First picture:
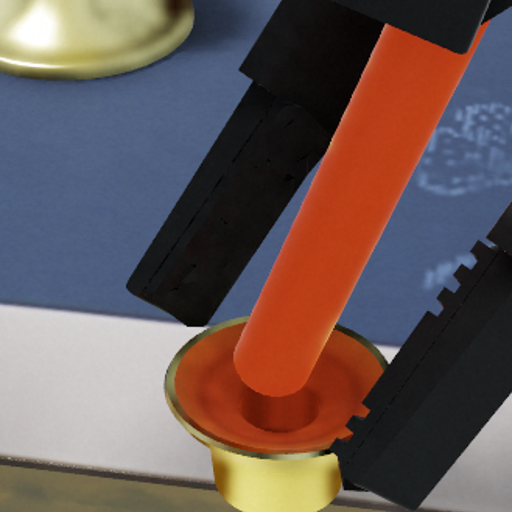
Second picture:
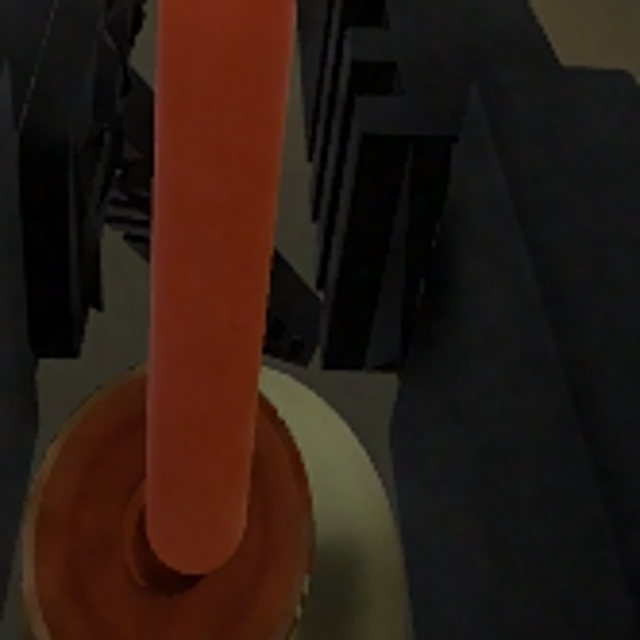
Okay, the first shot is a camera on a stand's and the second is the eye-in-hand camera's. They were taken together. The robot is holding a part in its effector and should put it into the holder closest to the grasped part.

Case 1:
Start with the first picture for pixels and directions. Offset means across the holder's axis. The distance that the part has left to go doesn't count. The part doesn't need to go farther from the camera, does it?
Yes, it does.
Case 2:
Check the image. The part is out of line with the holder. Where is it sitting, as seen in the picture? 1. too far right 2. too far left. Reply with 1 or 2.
2
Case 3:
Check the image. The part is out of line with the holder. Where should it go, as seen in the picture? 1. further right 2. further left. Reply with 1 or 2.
1
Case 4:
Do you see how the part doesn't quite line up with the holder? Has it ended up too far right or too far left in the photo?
It's ended up too far left.
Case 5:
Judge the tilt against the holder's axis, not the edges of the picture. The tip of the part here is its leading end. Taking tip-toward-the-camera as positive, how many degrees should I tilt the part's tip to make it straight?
14 degrees
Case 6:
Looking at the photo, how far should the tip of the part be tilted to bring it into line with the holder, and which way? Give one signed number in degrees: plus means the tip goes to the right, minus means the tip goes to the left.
16°
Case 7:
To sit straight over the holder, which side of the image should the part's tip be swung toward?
Right
